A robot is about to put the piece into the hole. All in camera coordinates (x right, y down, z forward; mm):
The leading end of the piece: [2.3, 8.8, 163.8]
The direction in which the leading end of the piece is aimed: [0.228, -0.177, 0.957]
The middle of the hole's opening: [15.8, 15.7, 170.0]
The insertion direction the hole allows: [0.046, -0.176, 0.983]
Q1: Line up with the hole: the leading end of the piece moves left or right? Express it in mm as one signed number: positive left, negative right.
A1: -13
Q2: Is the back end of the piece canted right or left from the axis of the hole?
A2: Left
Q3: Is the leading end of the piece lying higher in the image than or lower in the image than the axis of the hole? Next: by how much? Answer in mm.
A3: Higher, 8 mm
